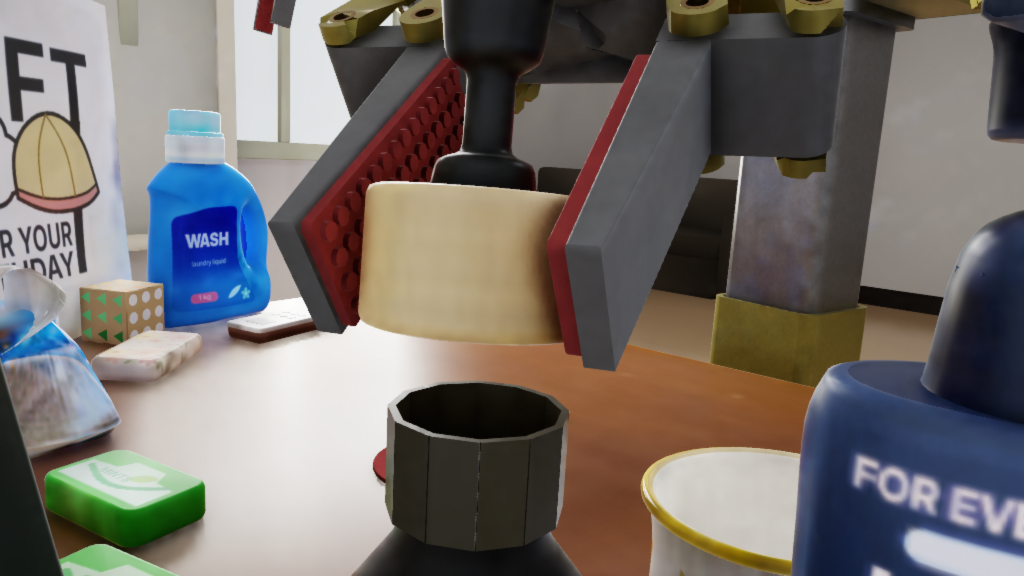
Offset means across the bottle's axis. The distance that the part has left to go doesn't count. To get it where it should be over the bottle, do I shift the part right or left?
right
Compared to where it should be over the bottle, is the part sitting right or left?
left
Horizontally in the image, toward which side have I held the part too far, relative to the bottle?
The left.
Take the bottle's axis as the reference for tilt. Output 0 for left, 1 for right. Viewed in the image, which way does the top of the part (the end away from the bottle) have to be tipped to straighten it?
0
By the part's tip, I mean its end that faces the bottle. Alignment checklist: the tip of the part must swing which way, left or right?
right
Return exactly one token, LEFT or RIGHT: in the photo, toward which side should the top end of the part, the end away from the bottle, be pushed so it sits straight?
LEFT
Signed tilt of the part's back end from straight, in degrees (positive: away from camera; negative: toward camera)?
+6°
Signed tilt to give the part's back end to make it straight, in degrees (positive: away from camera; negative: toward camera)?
-6°
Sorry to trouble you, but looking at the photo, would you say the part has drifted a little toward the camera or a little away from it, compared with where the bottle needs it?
toward
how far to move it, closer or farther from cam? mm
farther, 5.6 mm
